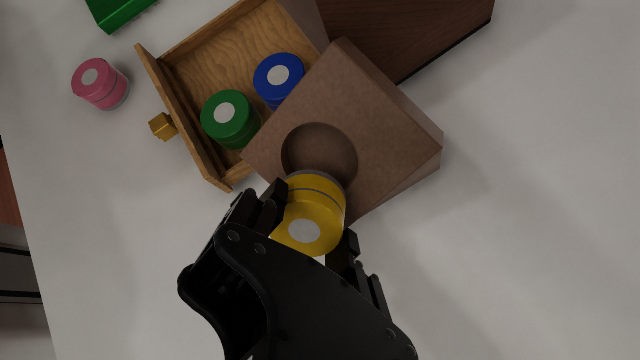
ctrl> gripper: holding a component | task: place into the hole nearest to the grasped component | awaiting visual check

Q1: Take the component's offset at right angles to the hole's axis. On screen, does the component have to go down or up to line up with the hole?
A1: Up

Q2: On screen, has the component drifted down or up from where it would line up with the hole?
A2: Down

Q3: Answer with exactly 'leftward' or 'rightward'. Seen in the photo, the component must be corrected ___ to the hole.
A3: rightward

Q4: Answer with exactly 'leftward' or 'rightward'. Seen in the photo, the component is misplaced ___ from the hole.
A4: leftward

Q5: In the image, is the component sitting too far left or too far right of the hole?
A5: Left

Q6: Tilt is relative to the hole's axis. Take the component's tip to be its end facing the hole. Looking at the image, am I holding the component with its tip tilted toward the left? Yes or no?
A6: Yes

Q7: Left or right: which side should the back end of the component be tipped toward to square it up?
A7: Left

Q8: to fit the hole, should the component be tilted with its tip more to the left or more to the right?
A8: right

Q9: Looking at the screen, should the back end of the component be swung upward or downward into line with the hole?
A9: upward
